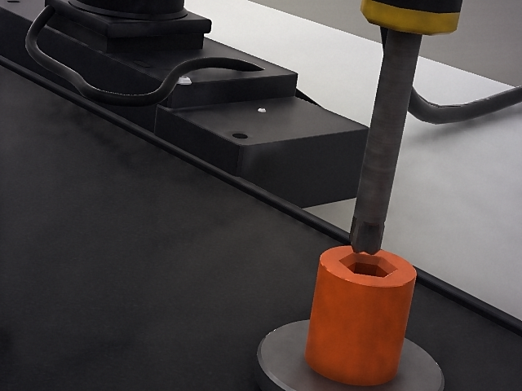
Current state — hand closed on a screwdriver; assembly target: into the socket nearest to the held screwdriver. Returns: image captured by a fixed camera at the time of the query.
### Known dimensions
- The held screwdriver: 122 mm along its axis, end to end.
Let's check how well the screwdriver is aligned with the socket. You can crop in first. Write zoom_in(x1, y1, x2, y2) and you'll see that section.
zoom_in(270, 140, 460, 330)
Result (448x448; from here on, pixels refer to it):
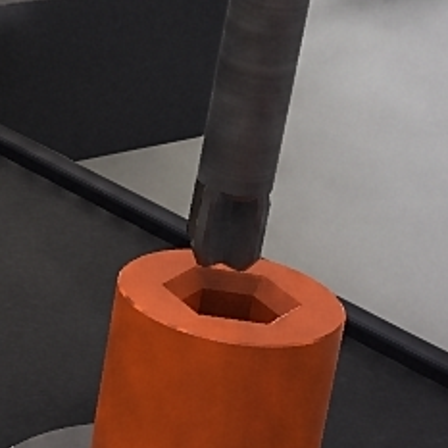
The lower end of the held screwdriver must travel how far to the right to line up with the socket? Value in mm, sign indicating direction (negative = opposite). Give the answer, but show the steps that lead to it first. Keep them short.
Leading end at [219, 260], socket at [231, 294]
Gap along the axis ≈ 6.5 mm
Pushed straight in, it lands at [210, 310]
Its miss has a component of 17.9 px to the left
Scale that way ≈ 8.33 px/mm
Offset = 17.9 / 8.33 = 2.1 mm
Answer: 2.1
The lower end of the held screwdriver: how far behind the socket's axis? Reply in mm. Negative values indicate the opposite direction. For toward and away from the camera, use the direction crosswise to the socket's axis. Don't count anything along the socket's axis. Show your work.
Leading end at [219, 260], socket at [231, 294]
Gap along the axis ≈ 6.5 mm
Pushed straight in, it lands at [210, 310]
Its miss has a component of 19.4 px toward the viewer
Scale that way ≈ 3.22 px/mm
Offset = 19.4 / 3.22 = 6.0 mm
Answer: -6.0
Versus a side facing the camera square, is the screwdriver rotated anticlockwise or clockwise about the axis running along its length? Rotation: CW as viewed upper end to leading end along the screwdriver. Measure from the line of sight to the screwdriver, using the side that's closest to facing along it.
anticlockwise
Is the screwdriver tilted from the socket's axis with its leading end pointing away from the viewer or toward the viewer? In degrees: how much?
toward, 1 deg
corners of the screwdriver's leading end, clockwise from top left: [185, 244], [246, 252], [254, 276], [192, 268]
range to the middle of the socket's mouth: 31.0 cm
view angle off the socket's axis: 67 deg
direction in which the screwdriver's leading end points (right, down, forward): [-0.15, 0.93, 0.33]
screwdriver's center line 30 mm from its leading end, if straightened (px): [261, 21]
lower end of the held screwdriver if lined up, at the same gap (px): [240, 245]
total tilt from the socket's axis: 1 deg
